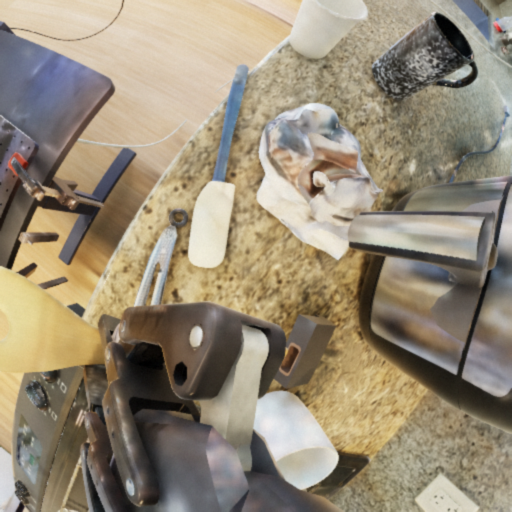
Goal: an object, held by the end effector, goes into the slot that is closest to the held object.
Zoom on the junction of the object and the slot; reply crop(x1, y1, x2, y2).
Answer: crop(240, 310, 340, 410)
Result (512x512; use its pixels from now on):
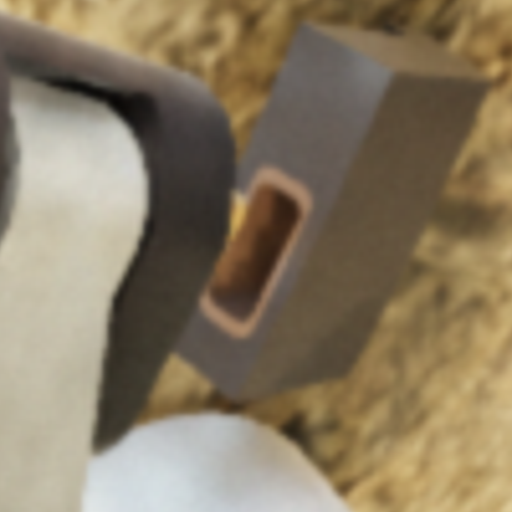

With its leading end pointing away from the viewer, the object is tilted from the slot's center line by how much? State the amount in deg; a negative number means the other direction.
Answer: +6.1

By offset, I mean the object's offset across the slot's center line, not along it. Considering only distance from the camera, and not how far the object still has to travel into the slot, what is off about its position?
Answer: It is too far from the camera

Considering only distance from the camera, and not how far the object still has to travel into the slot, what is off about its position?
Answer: It is too far from the camera

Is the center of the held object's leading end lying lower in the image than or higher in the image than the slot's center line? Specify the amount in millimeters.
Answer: 3.2 mm higher

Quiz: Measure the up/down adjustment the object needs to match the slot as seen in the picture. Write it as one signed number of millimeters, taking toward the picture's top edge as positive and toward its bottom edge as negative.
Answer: -3.2 mm

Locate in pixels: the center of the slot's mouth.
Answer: (253, 253)

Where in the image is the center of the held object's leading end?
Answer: (216, 241)

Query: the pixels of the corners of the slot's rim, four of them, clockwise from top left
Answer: (260, 176), (305, 205), (246, 328), (204, 297)

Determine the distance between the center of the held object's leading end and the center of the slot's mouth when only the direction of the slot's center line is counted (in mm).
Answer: 9.9

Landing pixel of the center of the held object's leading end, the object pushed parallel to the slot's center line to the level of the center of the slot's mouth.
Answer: (243, 239)
